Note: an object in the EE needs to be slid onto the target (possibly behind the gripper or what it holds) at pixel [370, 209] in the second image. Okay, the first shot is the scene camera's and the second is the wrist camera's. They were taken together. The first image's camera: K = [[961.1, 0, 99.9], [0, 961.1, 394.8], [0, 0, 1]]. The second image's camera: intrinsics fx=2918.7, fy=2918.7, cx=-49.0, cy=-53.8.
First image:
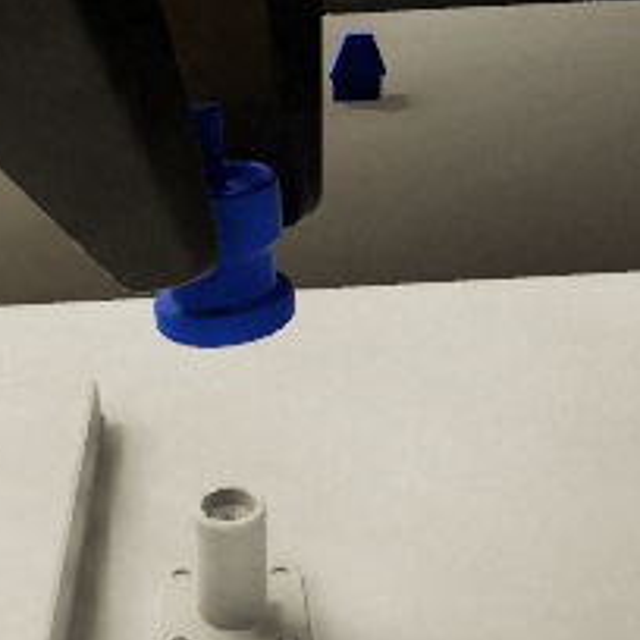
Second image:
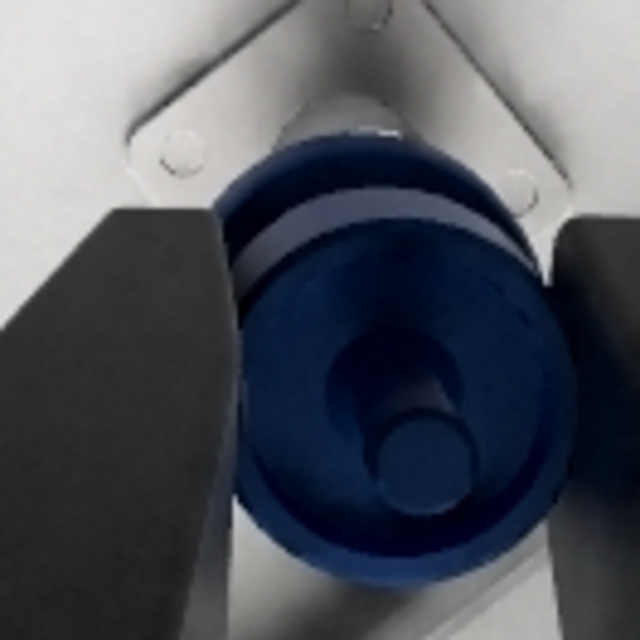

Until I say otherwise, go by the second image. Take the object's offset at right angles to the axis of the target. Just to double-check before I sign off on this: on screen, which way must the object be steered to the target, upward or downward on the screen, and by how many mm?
Upward, 1.3 mm

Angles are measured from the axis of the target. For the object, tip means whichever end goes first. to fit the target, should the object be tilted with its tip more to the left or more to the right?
right

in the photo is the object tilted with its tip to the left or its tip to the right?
left

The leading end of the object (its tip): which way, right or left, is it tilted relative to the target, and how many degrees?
Left, 2°

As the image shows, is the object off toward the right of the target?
No

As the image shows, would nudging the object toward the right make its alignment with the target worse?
No

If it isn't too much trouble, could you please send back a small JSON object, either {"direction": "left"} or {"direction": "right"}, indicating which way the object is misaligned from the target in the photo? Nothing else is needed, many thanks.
{"direction": "left"}

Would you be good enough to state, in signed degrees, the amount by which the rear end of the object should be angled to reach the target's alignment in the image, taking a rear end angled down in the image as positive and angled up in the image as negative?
-4°
